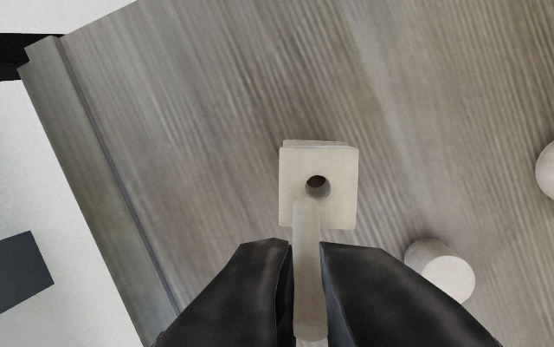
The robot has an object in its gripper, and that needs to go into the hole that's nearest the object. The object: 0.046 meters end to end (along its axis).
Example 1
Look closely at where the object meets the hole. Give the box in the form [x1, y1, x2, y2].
[220, 160, 360, 300]
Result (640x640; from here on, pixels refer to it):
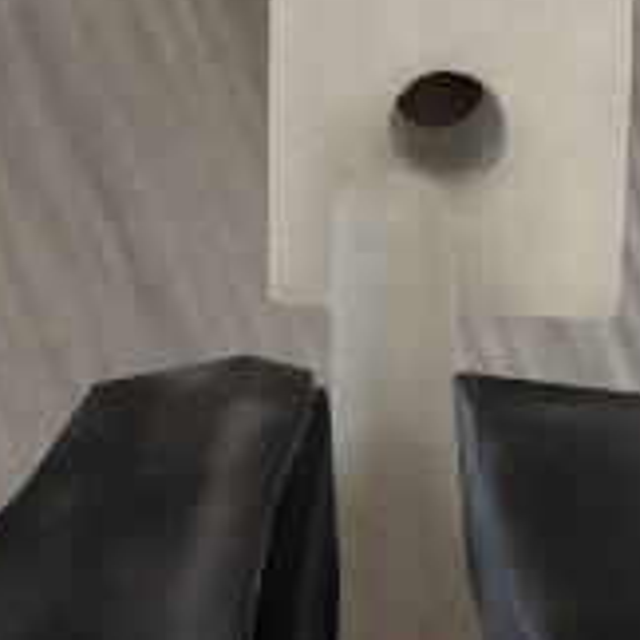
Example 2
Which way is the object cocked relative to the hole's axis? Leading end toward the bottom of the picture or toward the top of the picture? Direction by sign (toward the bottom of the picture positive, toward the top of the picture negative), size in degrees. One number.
-24
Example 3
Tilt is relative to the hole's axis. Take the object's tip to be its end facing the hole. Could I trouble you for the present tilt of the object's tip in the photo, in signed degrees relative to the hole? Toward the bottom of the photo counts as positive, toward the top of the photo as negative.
-24°
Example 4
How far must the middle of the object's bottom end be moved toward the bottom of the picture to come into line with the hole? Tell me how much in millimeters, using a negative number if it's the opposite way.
-5.5
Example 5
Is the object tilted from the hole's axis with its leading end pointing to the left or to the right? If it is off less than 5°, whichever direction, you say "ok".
ok
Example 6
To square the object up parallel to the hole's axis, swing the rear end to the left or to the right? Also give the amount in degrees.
left, 2°
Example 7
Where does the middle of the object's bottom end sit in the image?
[390, 211]
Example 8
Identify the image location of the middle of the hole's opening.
[448, 128]
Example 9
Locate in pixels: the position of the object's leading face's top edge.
[391, 165]
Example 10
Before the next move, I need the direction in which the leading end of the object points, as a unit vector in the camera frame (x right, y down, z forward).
[0.06, -0.51, 0.86]
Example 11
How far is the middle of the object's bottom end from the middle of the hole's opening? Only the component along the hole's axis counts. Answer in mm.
Hard to tell from nearly end-on: roughly 3 to 16 mm. A look from the side would help.
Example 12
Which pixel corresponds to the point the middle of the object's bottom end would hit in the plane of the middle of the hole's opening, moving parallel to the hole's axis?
[391, 193]
